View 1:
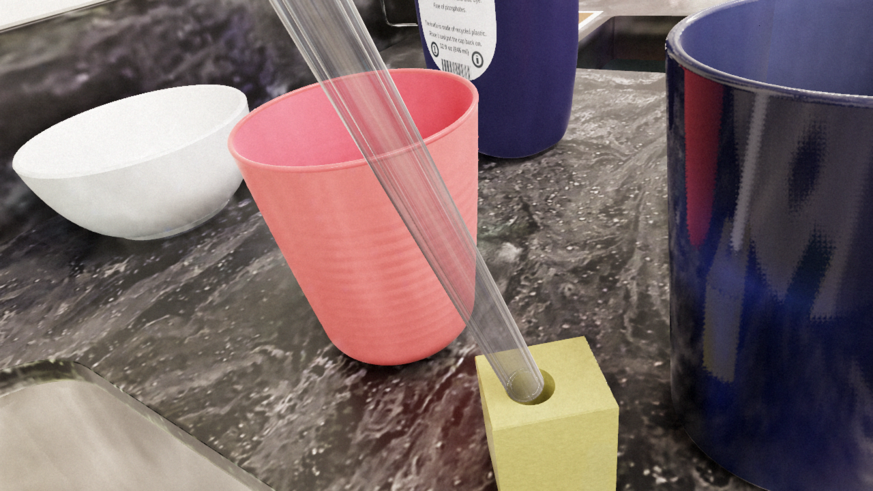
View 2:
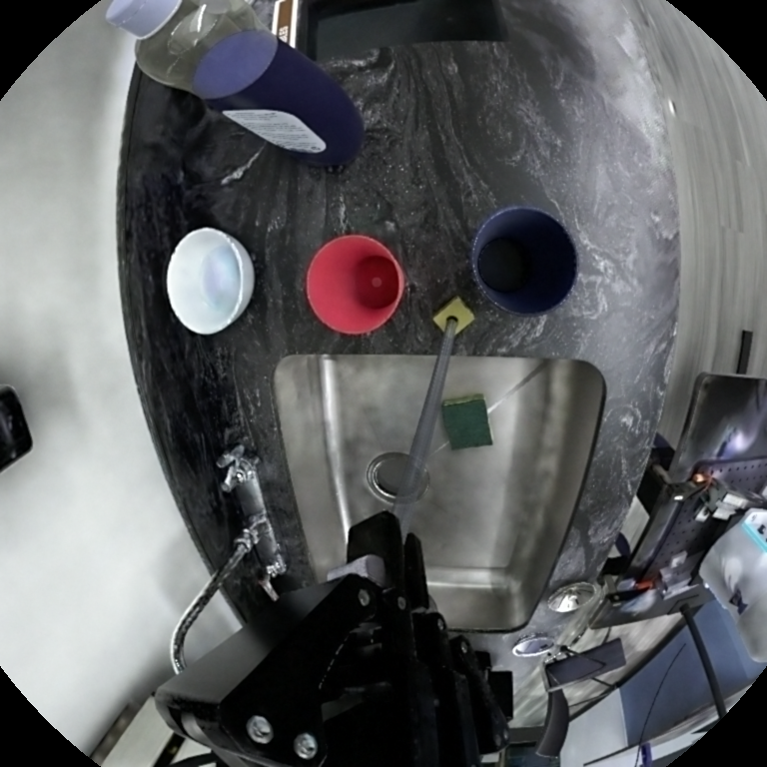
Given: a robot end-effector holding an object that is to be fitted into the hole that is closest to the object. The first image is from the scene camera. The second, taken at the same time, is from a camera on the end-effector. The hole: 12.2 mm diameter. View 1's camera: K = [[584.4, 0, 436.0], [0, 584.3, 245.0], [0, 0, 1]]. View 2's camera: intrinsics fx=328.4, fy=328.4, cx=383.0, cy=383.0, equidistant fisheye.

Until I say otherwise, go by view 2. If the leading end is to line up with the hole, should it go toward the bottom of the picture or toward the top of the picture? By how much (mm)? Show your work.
Leading end at (451, 324), hole at (452, 322)
Gap along the axis ≈ 1.5 mm
Pushed straight in, it lands at (451, 323)
Its miss has a component of 1.6 px toward the bottom of the picture
Scale that way ≈ 1.11 px/mm
Offset = 1.6 / 1.11 = 1.4 mm
Final answer: up, 1.4 mm

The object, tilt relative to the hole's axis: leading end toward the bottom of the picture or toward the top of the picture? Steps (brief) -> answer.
Leading end at (451, 324)
50 mm back along its center line: (444, 352)
If it were straight, that would be at (450, 333)
The difference has a component of 19.3 px toward the bottom of the picture
At about 1.31 px/mm, that's 19.3 / 1.31 = 14.7 mm
Its rear end leans asin(14.7 / 50) = 17° that way, so its leading end points toward the top of the picture
Final answer: up

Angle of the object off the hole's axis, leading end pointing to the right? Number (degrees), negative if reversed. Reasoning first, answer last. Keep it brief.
Leading end at (451, 324)
50 mm back along its center line: (444, 352)
If it were straight, that would be at (450, 333)
The difference has a component of 5.0 px to the left
At about 1.33 px/mm, that's 5.0 / 1.33 = 3.8 mm
Its rear end leans asin(3.8 / 50) = 4° that way, so its leading end points to the right
Final answer: +4

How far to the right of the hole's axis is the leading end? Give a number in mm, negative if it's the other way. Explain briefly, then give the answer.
Leading end at (451, 324), hole at (452, 322)
Gap along the axis ≈ 1.5 mm
Pushed straight in, it lands at (451, 323)
Its miss has a component of 0.4 px to the left
Scale that way ≈ 1.12 px/mm
Offset = 0.4 / 1.12 = 0.4 mm
Final answer: -0.4

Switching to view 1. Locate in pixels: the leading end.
(524, 384)

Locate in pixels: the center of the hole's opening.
(529, 385)

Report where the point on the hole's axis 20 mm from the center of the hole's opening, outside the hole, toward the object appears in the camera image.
(524, 323)

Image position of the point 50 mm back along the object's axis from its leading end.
(450, 250)

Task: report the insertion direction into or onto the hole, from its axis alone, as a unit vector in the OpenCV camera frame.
[0.15, 0.82, 0.55]

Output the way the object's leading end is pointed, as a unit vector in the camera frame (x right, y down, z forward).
[0.37, 0.65, 0.66]

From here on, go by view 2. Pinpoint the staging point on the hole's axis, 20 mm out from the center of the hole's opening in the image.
(451, 325)

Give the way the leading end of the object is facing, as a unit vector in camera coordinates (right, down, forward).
[0.27, -0.58, 0.77]

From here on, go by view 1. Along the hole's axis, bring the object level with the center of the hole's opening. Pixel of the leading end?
(525, 389)
